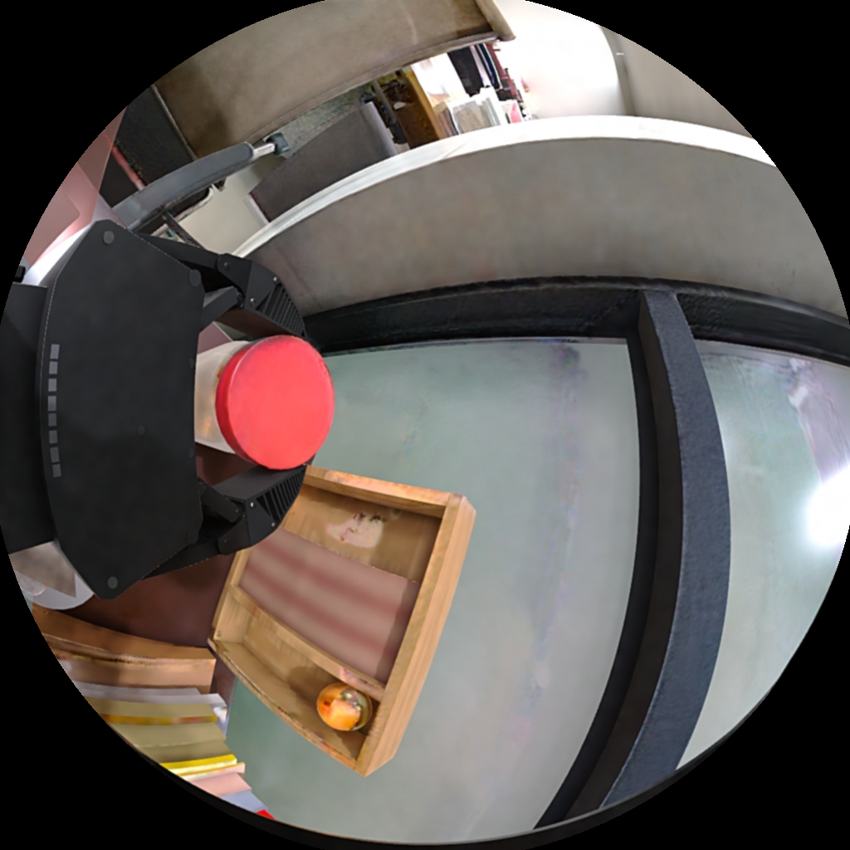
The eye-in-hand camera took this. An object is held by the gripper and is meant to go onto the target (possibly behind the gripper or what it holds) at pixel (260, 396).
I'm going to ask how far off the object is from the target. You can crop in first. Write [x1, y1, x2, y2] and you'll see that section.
[140, 230, 390, 480]
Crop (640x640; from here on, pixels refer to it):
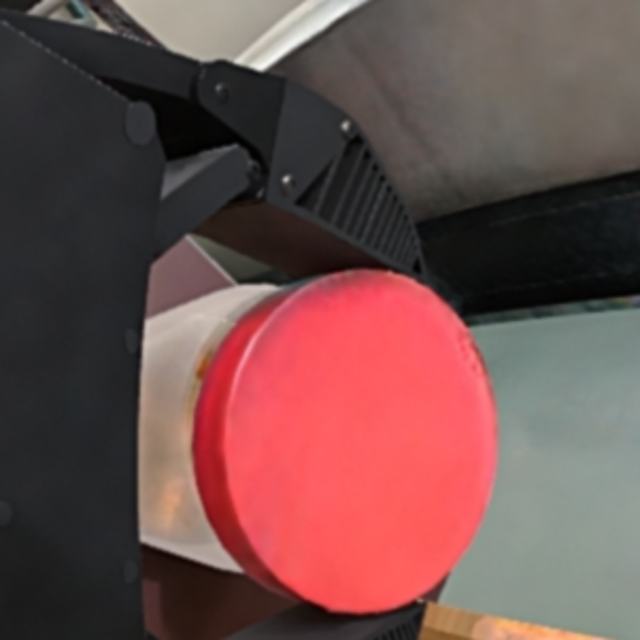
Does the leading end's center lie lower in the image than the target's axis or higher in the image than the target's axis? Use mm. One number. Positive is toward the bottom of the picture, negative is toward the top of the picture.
+3.1
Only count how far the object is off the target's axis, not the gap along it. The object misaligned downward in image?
Yes
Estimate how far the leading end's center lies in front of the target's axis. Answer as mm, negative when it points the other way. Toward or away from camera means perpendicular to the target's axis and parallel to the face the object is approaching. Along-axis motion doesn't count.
-3.8
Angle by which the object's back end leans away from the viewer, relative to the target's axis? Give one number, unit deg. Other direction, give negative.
0
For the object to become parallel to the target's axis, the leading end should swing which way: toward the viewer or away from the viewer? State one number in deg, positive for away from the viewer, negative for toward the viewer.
0
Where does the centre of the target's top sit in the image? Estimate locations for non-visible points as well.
(308, 427)
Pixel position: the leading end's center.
(338, 441)
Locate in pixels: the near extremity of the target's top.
(178, 428)
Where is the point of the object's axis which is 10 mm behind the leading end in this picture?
(363, 441)
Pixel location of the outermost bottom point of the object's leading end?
(343, 603)
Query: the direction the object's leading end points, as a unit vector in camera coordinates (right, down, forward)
[-0.88, -0.06, 0.47]
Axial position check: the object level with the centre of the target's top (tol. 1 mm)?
no
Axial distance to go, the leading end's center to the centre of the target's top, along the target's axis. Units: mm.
7.4 mm
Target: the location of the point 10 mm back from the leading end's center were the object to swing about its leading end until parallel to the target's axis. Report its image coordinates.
(363, 441)
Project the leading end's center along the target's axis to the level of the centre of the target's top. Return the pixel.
(322, 441)
